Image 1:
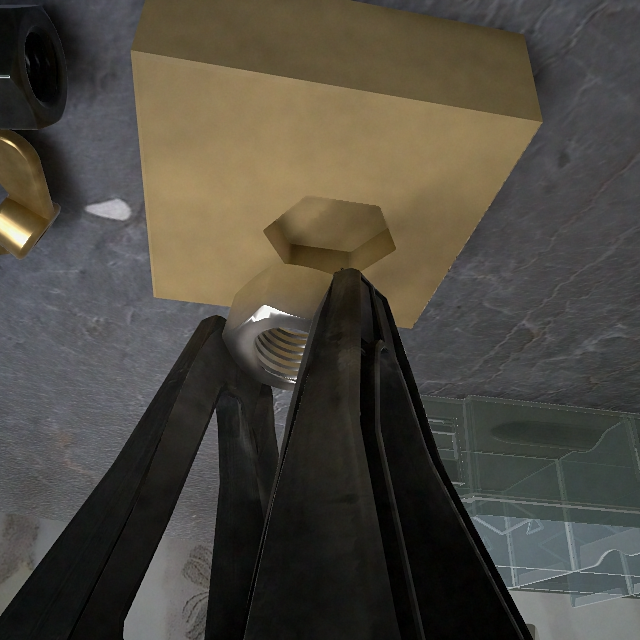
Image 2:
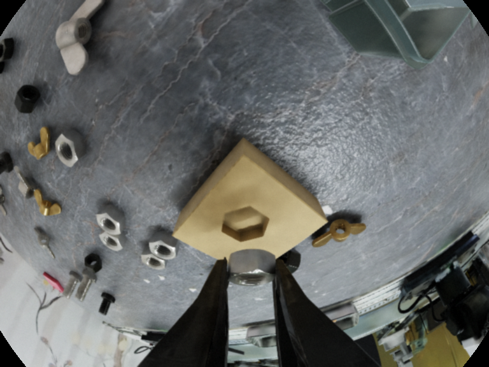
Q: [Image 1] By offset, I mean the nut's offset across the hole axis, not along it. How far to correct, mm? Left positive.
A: -5.6 mm
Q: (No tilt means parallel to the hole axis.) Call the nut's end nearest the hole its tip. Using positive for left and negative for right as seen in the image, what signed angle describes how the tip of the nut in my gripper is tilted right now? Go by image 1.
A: -6.8°
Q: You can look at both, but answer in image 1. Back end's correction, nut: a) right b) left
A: a
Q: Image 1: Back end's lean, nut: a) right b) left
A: b
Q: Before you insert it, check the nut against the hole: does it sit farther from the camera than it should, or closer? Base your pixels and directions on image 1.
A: Closer
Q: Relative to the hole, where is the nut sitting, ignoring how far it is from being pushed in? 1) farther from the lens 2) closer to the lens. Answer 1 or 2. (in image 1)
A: 2
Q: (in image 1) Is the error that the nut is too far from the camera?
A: No
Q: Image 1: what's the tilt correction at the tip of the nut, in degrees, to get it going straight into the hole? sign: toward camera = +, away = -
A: +9.9°
